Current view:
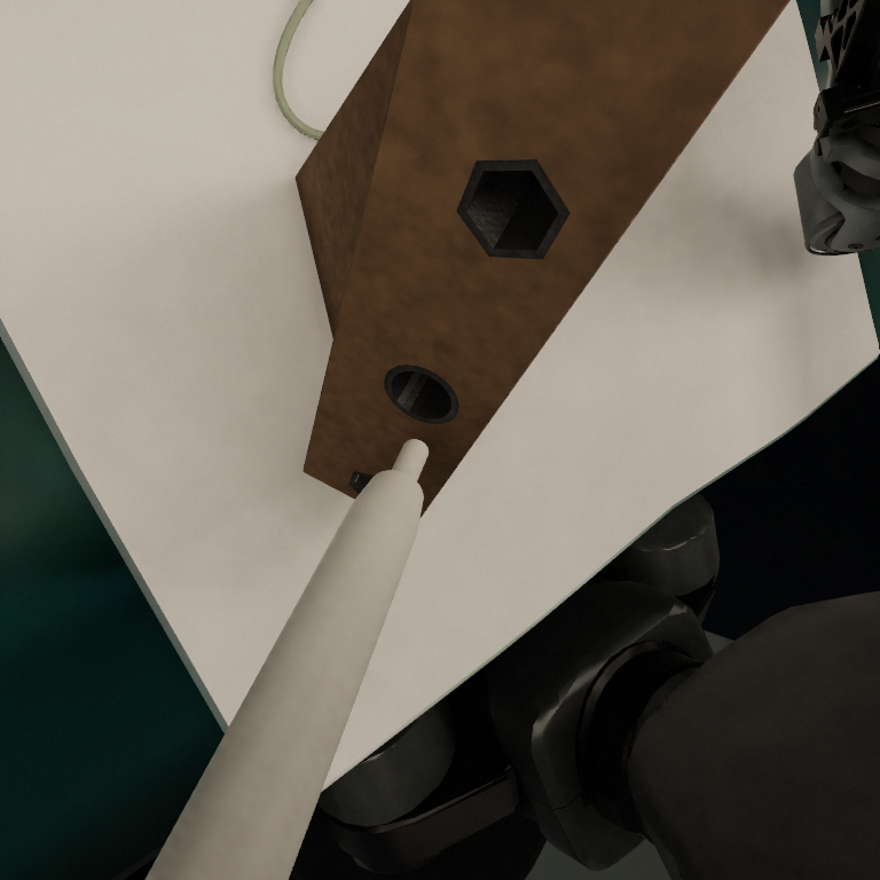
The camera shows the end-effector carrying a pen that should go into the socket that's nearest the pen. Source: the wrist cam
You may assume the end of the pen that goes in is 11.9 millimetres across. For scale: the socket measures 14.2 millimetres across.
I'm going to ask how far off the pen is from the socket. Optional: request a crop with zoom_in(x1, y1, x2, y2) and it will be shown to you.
zoom_in(310, 280, 640, 610)
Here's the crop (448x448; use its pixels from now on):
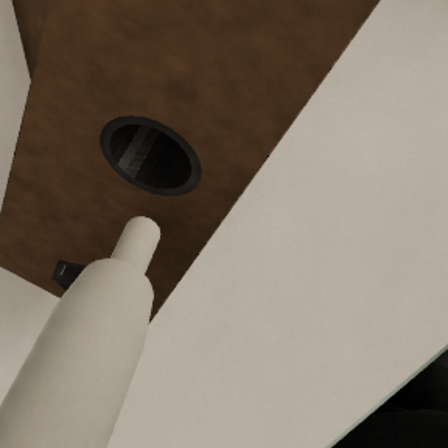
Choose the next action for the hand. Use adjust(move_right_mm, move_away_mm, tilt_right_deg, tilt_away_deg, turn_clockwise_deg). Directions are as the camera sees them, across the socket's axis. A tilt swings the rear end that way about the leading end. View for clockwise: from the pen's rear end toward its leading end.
adjust(-4.5, 4.5, -1, 21, 0)
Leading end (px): (143, 231)
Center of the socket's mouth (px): (150, 157)
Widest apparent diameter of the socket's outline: 89 px
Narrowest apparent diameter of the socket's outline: 55 px
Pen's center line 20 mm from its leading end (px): (102, 319)
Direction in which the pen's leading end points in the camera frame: [0.22, -0.53, 0.82]
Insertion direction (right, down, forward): [0.37, -0.73, 0.57]
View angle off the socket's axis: 52°
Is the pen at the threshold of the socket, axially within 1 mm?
No
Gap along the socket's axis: 16.0 mm
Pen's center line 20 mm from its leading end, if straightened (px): (82, 345)
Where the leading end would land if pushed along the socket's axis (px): (183, 155)
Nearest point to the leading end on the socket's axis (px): (108, 231)
